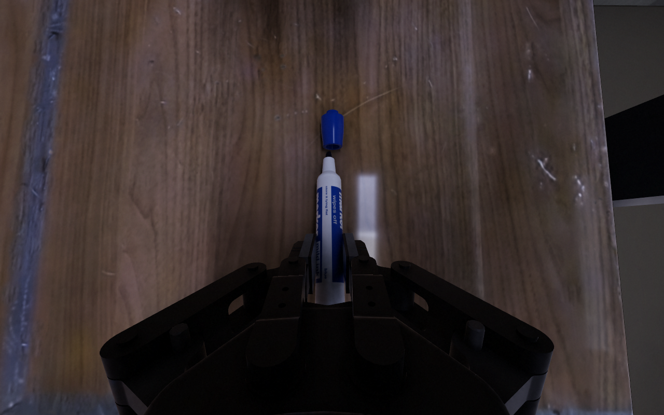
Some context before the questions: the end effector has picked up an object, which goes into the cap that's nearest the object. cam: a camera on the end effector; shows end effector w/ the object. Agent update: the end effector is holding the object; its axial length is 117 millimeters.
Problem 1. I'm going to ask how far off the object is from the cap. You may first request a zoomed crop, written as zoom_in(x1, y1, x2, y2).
zoom_in(270, 110, 370, 210)
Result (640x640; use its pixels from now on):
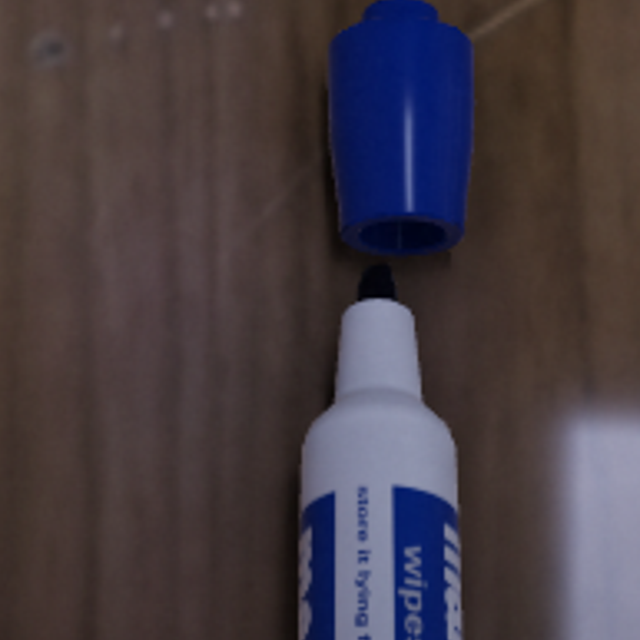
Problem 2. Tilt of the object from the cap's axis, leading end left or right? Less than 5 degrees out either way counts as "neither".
neither
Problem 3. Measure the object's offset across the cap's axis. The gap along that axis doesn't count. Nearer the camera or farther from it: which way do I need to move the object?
Nearer the camera.
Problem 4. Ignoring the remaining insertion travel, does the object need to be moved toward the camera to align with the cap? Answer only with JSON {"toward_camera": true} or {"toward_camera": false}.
{"toward_camera": true}
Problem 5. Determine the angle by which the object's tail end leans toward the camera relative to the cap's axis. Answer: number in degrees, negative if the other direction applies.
+17
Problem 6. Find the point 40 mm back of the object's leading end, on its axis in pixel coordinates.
(374, 554)
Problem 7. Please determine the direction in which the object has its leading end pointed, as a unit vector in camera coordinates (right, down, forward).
[-0.01, -0.92, 0.38]
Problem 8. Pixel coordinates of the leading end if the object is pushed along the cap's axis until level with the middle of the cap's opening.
(372, 246)
